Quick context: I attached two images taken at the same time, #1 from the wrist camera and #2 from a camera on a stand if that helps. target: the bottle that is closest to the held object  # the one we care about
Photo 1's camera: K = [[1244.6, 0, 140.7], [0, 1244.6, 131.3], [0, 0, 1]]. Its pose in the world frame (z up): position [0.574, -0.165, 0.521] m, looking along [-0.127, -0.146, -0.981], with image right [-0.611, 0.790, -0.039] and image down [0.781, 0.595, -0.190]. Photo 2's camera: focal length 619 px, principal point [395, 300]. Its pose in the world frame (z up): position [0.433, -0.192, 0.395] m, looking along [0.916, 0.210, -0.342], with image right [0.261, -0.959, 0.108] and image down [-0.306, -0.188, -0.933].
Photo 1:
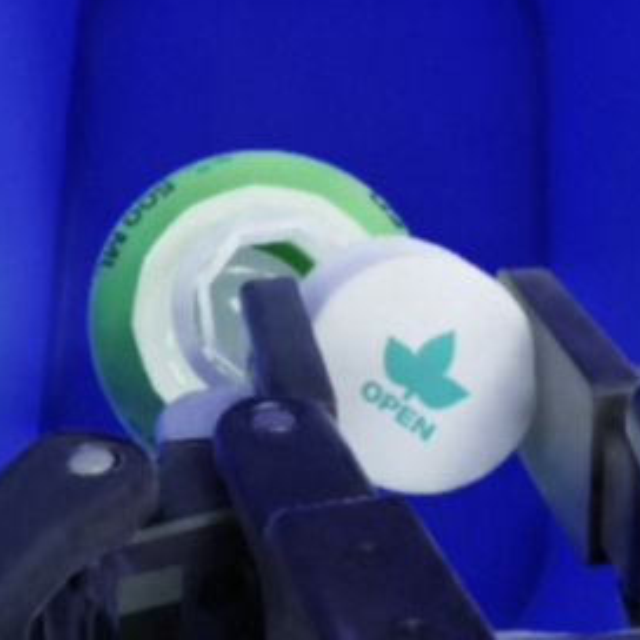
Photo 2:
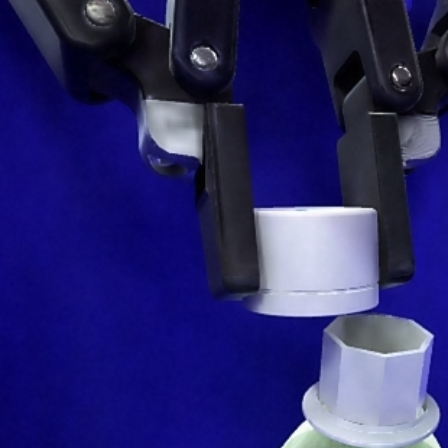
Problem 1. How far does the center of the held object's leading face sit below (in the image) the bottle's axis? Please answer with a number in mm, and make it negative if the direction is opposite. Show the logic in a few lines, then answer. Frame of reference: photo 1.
Leading end at [389, 343], bottle at [280, 301]
Gap along the axis ≈ 5.3 mm
Pushed straight on, it lands at [383, 343]
Its miss has a component of 42.9 px toward the bottom of the picture
Scale that way ≈ 7.06 px/mm
Offset = 42.9 / 7.06 = 6.1 mm
Answer: 6.1

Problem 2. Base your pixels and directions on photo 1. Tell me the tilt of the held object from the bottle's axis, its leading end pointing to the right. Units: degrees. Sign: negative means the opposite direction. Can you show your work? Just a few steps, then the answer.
Leading end at [389, 343]
20 mm back along its center line: [420, 373]
If it were straight, that would be at [414, 339]
The difference has a component of 5.0 px to the right
At about 8.22 px/mm, that's 5.0 / 8.22 = 0.6 mm
Its back end leans asin(0.6 / 20) = 2° that way, so its leading end points to the left
Answer: -2

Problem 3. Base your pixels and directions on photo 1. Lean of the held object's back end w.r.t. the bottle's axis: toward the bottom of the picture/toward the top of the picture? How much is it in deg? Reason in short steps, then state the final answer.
Leading end at [389, 343]
20 mm back along its center line: [420, 373]
If it were straight, that would be at [414, 339]
The difference has a component of 34.6 px toward the bottom of the picture
At about 8.3 px/mm, that's 34.6 / 8.3 = 4.2 mm
Its back end leans asin(4.2 / 20) = 12° that way, so its leading end points toward the top of the picture
Answer: Down, 12°
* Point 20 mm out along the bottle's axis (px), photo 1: [292, 292]
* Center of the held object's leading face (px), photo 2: [311, 304]
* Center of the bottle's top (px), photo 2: [379, 333]
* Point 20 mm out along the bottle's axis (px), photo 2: [389, 247]
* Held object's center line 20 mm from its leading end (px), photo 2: [309, 212]
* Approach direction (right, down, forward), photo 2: [-0.11, 0.93, 0.34]
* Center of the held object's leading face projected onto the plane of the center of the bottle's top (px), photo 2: [310, 325]

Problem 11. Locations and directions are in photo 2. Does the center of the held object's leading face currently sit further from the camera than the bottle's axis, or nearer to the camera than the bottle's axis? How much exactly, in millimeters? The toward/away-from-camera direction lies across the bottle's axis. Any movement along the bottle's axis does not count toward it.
Further, 0.8 mm
